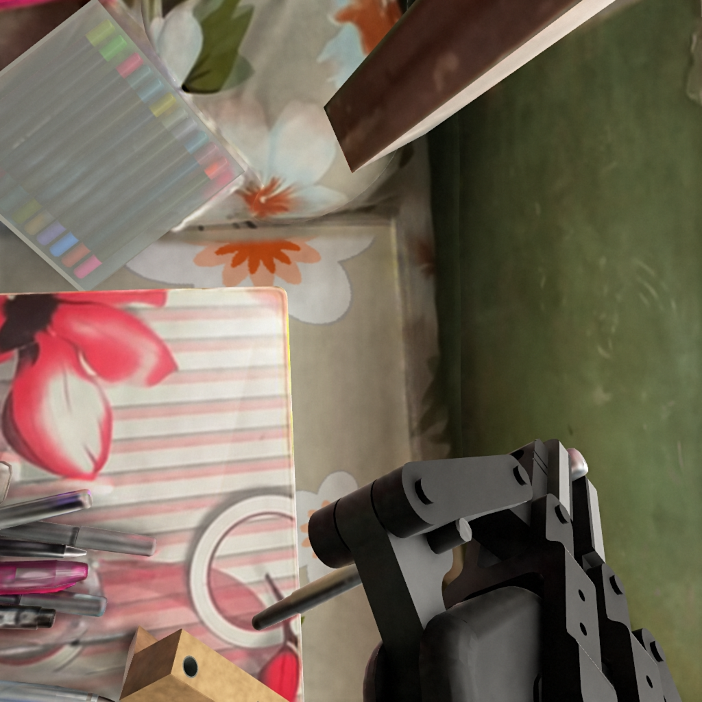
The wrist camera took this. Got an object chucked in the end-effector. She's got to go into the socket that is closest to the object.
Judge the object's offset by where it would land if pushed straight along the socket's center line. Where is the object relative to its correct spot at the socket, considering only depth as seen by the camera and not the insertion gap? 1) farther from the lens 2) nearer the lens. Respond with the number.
1
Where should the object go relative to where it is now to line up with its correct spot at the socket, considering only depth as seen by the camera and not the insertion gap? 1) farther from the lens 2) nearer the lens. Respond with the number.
2
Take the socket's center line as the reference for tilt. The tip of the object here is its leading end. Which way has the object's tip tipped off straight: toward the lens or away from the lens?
Away from the lens, by 7°.
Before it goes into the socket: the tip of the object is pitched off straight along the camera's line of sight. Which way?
Away from the lens
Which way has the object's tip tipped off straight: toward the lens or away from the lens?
Away from the lens, by 7°.
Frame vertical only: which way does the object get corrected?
Toward the bottom
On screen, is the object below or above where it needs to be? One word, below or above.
above
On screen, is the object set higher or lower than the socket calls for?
higher
